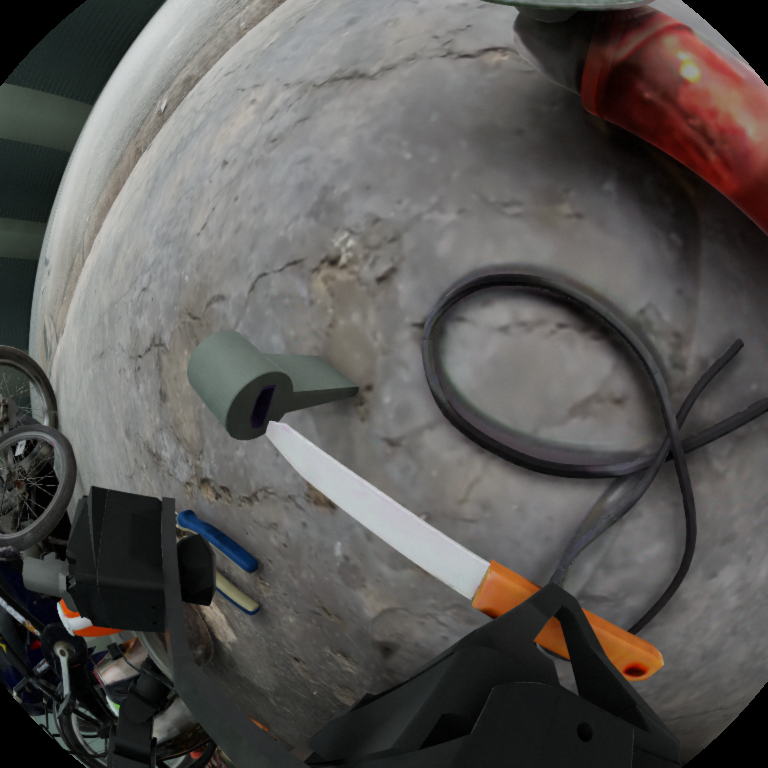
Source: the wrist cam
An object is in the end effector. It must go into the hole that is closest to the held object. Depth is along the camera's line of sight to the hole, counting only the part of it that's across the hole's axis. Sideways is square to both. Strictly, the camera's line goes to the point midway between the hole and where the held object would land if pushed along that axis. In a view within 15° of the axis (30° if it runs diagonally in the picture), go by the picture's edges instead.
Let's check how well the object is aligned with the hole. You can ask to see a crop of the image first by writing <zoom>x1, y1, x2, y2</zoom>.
<zoom>220, 380, 370, 530</zoom>
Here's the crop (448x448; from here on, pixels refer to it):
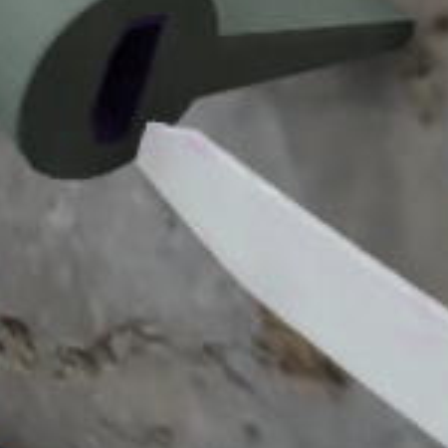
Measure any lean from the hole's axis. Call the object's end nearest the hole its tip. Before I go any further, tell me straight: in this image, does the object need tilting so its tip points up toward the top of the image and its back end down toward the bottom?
Yes
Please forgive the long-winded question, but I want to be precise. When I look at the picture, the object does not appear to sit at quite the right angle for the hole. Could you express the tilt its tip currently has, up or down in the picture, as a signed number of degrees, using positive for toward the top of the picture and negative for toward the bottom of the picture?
-4°
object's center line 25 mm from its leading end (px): [275, 251]
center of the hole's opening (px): [123, 82]
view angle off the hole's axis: 54°
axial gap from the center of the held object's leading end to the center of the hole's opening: 8.7 mm
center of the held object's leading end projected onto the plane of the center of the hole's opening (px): [107, 104]
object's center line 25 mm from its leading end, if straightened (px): [261, 258]
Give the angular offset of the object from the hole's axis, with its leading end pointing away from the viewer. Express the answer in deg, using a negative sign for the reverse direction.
-5
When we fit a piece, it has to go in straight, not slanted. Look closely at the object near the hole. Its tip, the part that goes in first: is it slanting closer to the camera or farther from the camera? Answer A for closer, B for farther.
A
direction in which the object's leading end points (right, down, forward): [-0.81, -0.52, 0.29]
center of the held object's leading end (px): [142, 140]
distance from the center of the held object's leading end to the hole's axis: 3.9 mm
